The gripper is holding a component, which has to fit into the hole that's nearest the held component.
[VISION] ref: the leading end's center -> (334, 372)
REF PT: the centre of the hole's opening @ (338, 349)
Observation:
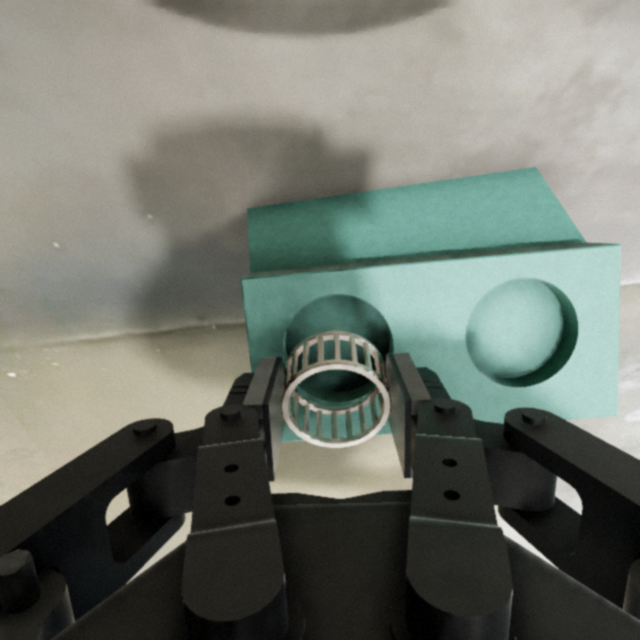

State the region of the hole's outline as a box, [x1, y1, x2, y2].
[283, 294, 393, 401]
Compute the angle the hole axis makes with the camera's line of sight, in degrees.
13.9 degrees
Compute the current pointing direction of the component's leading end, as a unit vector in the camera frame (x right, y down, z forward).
[0.00, -0.51, 0.86]
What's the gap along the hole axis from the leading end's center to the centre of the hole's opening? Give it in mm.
Hard to tell from nearly end-on: roughly 2 to 20 mm. A side view would help.
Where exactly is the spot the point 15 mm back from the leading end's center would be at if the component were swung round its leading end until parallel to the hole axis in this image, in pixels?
(335, 386)
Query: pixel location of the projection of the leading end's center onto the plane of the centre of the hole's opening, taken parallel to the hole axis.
(334, 366)
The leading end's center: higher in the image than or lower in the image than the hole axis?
Lower
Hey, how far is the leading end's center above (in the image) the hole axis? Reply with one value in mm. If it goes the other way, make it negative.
-6.2
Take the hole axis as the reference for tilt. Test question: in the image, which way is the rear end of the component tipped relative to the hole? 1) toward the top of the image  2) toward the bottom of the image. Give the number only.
2
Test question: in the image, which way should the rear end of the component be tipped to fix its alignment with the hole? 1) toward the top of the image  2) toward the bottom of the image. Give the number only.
1
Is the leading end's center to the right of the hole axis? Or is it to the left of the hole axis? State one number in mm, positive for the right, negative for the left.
-1.2
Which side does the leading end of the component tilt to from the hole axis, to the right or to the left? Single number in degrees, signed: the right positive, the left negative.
-0.6
